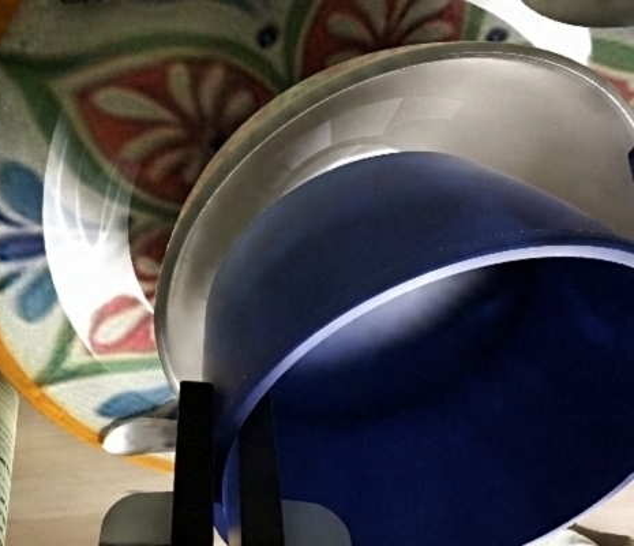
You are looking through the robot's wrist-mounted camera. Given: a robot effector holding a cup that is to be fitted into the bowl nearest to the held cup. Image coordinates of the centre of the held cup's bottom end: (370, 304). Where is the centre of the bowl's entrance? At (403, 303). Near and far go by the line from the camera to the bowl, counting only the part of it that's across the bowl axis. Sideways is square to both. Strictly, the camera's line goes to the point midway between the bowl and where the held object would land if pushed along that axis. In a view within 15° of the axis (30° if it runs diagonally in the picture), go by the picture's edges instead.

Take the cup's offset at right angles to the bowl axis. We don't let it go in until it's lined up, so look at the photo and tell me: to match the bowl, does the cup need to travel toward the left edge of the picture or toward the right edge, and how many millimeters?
Toward the right edge, 8 mm
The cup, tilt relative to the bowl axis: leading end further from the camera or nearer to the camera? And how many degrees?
0°
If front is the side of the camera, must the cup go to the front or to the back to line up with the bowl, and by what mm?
To the back, 9 mm.
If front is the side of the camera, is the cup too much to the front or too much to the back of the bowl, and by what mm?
Too much to the front, 9 mm.
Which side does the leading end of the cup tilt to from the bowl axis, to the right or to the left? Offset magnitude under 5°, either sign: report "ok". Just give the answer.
ok
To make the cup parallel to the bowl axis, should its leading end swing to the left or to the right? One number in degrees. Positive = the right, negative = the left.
-1
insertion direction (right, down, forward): [-0.16, -0.57, 0.80]
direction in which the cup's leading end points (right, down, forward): [-0.14, -0.59, 0.80]
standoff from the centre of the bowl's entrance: 3 mm
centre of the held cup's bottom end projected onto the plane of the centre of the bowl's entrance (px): (366, 298)
